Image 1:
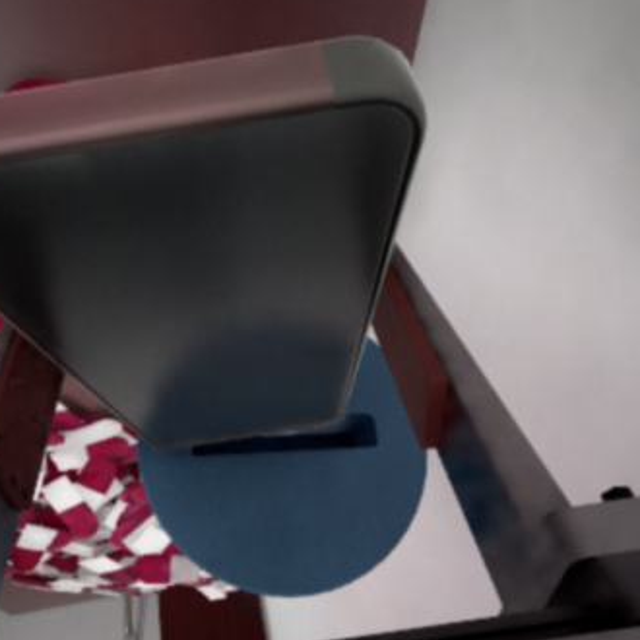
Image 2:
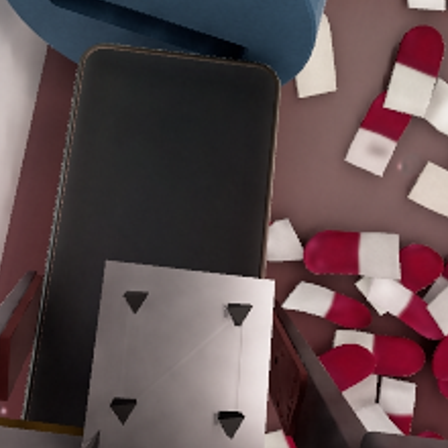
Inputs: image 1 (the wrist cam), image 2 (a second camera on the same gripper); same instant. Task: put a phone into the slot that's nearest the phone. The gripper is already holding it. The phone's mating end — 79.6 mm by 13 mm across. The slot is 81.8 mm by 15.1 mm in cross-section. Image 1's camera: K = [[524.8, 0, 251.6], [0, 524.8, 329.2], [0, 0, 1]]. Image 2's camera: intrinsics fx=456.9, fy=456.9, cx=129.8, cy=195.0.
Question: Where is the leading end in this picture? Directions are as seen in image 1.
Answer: [247, 423]
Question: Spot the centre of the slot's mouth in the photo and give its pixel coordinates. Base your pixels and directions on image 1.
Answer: [285, 433]
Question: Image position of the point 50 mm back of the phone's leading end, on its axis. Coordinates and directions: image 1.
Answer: [234, 386]
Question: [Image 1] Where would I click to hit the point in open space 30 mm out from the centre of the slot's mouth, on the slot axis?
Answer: [297, 416]
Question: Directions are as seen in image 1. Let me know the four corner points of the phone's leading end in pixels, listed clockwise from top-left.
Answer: [165, 422], [325, 397], [331, 425], [167, 450]
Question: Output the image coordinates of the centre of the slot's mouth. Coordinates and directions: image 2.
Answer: [146, 25]
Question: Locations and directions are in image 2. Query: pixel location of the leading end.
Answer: [180, 57]
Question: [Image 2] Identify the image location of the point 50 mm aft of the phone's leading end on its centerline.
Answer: [165, 178]
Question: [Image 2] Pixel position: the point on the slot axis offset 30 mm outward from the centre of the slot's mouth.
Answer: [123, 93]
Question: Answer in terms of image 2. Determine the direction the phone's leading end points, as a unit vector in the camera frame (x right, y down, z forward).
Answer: [0.13, -0.98, 0.16]
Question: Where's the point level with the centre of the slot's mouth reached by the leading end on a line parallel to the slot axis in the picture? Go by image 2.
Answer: [185, 43]
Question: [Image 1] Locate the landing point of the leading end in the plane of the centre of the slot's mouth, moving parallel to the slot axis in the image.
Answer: [246, 427]
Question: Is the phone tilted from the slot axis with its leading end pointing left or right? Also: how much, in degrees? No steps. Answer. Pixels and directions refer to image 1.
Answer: right, 10°
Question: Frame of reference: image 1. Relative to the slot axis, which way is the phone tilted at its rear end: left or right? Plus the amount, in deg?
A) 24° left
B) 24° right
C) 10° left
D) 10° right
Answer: C
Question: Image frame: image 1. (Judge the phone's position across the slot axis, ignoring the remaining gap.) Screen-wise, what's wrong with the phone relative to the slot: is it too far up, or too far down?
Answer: It's too far up on the screen.
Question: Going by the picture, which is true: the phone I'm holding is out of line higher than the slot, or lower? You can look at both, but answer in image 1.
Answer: higher
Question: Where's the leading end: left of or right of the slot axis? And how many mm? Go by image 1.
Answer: left, 17 mm
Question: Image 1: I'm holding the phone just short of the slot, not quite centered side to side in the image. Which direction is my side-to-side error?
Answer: Leftward.
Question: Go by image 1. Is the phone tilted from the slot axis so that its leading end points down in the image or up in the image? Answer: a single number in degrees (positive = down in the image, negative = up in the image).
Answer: +1
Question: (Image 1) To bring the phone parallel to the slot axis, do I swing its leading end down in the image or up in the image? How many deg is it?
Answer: up, 1°
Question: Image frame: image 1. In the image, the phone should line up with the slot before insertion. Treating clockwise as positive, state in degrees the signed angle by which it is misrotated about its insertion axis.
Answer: -4°
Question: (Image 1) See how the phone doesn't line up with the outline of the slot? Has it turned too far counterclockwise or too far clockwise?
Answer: counterclockwise
